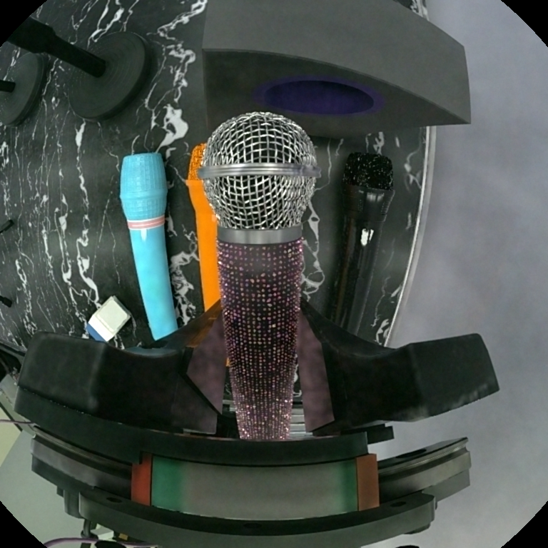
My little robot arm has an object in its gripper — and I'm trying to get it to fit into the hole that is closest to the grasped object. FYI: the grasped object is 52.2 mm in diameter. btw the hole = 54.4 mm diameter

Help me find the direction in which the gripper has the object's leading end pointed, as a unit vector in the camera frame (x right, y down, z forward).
[0.01, -0.93, -0.37]

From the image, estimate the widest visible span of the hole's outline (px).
111 px

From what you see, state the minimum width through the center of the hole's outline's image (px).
33 px

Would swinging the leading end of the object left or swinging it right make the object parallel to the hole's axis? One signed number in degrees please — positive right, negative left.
1

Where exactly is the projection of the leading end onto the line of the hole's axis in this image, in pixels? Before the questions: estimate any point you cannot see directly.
[317, 125]

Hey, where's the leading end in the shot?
[259, 114]

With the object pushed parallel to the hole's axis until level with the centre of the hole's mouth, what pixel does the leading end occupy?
[260, 86]

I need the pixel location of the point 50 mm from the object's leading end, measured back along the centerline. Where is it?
[259, 226]

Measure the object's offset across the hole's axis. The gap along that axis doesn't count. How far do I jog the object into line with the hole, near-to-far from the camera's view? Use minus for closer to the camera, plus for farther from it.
+17 mm

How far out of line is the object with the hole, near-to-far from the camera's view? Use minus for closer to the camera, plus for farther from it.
-17 mm

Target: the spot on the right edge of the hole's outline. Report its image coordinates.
[371, 107]

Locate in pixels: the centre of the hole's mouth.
[318, 100]

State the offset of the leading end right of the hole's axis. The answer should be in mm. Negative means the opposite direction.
-27

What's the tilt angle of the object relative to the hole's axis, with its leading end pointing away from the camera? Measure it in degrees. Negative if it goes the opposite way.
1

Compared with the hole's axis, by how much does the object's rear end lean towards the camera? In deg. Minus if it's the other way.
1
